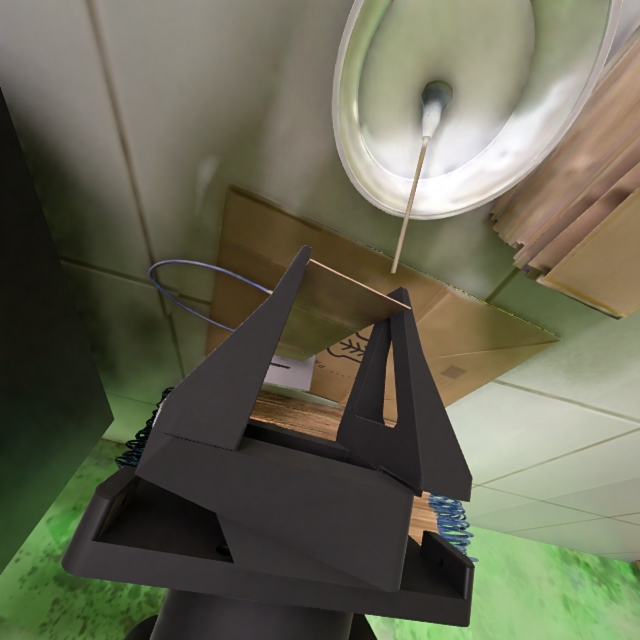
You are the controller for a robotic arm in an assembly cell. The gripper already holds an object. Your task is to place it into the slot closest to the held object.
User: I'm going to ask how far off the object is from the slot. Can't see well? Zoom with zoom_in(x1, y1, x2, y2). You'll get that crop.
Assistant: zoom_in(230, 240, 370, 380)
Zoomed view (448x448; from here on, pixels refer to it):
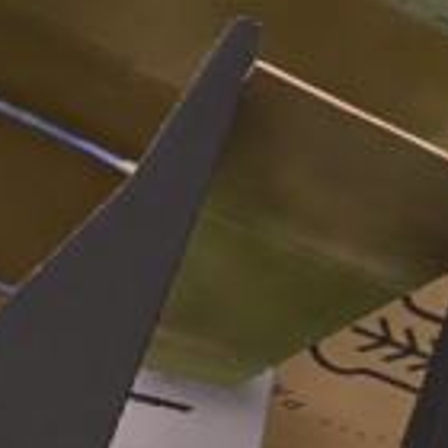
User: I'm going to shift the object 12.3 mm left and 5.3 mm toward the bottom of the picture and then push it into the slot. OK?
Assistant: No. Swing the object's rear end 4° left and 3° toward the bottom of the picture, pivoting on its leading end. Then make that move, and guide it straight in.
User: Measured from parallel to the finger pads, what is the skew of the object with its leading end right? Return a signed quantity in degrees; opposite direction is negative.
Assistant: -1
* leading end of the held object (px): [160, 371]
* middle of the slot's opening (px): [114, 390]
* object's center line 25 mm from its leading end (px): [179, 354]
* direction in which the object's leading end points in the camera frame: [-0.34, 0.30, 0.89]
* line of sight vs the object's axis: 15°
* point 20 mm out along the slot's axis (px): [120, 382]
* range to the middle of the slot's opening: 25.1 cm
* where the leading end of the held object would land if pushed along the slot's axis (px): [157, 374]
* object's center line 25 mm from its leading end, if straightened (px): [172, 358]
